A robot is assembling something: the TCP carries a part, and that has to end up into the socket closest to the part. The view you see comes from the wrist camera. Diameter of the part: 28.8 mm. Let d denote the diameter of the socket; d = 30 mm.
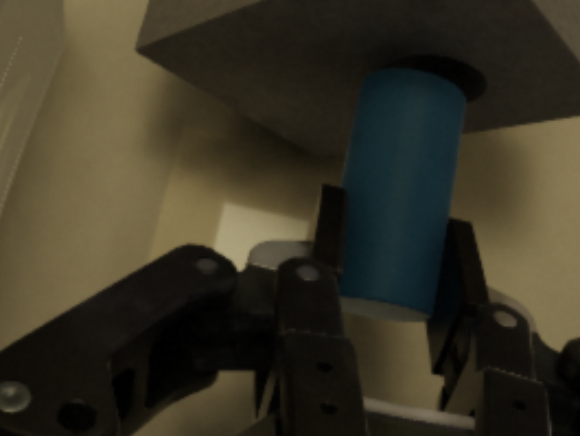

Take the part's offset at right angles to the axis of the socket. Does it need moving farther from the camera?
Yes.

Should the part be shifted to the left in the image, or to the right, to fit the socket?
It should be shifted to the right.

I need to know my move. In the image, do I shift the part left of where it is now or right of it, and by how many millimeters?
Right of it, 5.1 mm

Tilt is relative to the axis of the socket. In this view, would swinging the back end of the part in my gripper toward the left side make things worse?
Yes
